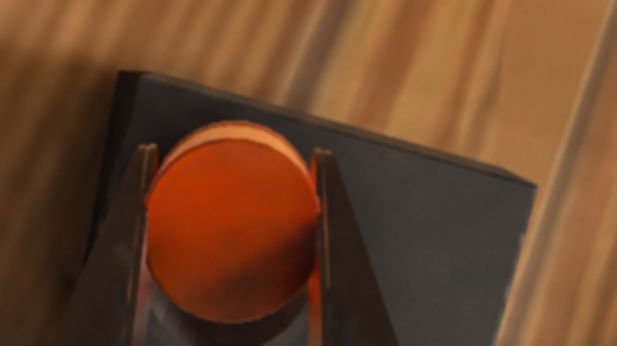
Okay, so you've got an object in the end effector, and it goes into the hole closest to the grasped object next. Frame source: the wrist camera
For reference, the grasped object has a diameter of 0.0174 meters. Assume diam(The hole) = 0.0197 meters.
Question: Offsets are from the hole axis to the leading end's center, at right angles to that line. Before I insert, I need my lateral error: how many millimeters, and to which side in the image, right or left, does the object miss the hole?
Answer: 0.9 mm, right
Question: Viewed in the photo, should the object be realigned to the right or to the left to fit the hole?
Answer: Left
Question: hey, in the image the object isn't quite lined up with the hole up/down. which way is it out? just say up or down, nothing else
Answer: up
